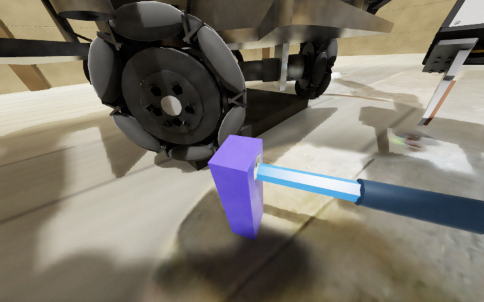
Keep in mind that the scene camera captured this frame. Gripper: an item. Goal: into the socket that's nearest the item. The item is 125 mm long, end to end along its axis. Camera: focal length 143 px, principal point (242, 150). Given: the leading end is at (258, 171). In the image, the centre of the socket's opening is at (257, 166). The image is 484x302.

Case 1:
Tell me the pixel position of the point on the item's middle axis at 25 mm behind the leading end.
(308, 181)

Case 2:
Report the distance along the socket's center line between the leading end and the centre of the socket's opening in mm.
1.4 mm

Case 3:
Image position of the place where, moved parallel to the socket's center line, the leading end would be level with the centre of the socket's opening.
(256, 170)

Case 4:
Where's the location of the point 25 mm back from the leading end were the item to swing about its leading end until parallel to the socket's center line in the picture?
(308, 182)

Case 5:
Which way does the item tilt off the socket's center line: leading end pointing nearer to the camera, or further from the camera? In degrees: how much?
0.1° nearer

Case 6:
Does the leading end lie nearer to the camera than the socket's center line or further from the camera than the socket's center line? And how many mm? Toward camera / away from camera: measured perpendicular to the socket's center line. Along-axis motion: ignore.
Hard to tell from this view: probably between 5.0 mm nearer and 6.0 mm further. A closer look or another angle would help.

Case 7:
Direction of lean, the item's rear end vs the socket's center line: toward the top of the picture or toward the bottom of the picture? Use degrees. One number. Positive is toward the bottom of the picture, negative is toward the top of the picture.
-0.7

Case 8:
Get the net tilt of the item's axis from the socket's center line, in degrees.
0.7
